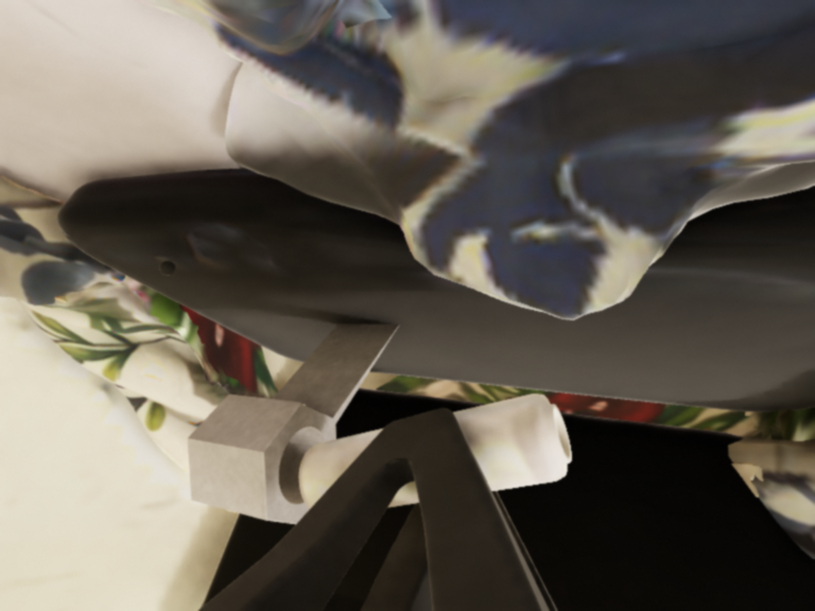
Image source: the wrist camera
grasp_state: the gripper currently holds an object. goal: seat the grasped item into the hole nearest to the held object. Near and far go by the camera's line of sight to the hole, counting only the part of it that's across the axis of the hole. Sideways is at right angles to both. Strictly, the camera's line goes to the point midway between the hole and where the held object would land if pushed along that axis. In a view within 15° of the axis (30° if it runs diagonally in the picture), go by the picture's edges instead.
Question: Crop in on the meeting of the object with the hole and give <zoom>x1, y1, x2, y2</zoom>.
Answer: <zoom>180, 231, 560, 611</zoom>
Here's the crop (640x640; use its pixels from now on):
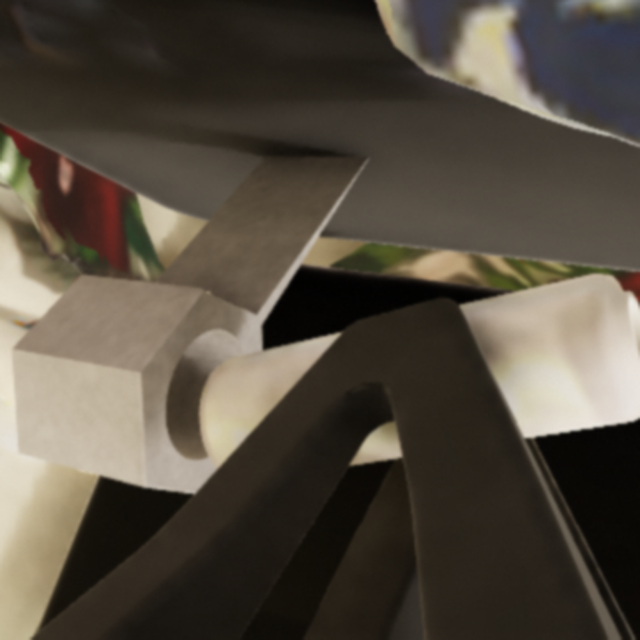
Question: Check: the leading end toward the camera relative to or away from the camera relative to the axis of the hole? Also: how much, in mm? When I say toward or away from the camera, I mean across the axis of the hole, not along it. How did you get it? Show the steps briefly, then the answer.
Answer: Leading end at (226, 420), hole at (209, 393)
Gap along the axis ≈ 7.4 mm
Pushed straight in, it lands at (185, 412)
Its miss has a component of 18.8 px toward the camera
Scale that way ≈ 4.29 px/mm
Offset = 18.8 / 4.29 = 4.4 mm
Answer: toward, 4.4 mm
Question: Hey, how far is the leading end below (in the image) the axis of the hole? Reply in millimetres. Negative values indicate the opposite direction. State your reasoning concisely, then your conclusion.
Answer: Leading end at (226, 420), hole at (209, 393)
Gap along the axis ≈ 7.4 mm
Pushed straight in, it lands at (185, 412)
Its miss has a component of 23.0 px down in the image
Scale that way ≈ 7.33 px/mm
Offset = 23.0 / 7.33 = 3.1 mm
Answer: +3.1
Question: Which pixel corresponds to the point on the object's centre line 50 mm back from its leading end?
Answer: (573, 353)
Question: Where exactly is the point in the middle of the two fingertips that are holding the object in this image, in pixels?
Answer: (436, 369)
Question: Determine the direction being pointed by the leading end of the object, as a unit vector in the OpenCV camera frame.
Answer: [-0.87, 0.30, 0.39]
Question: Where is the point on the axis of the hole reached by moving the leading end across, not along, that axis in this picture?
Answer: (249, 401)
